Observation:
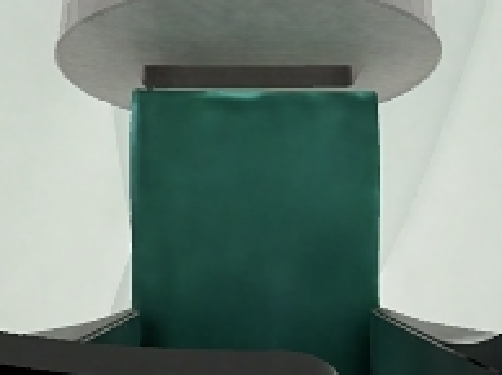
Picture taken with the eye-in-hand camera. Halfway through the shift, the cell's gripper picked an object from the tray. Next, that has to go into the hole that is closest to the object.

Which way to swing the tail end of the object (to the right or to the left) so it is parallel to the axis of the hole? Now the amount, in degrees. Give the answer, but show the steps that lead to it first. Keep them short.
Leading end at (254, 99)
50 mm back along its center line: (254, 274)
If it were straight, that would be at (256, 274)
The difference has a component of 2.2 px to the left
At about 3.7 px/mm, that's 2.2 / 3.7 = 0.6 mm
Its tail end leans asin(0.6 / 50) = 1° that way, so its leading end points to the right
=> 1° right
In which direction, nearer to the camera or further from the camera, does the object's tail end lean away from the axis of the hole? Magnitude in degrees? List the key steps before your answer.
If it were straight, the object would be seen about 73° from end-on
It's seen about 74° from end-on
Its tail end leans 74 - 73 = 1° further from the camera, so its leading end points nearer to the camera
=> 1° further
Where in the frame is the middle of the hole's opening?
(248, 77)
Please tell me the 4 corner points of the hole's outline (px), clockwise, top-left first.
(133, 65), (365, 65), (351, 87), (143, 87)
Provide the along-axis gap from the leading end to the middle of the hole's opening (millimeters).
10.5
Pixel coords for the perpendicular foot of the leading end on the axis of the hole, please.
(249, 109)
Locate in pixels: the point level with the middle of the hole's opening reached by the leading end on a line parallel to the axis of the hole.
(253, 65)
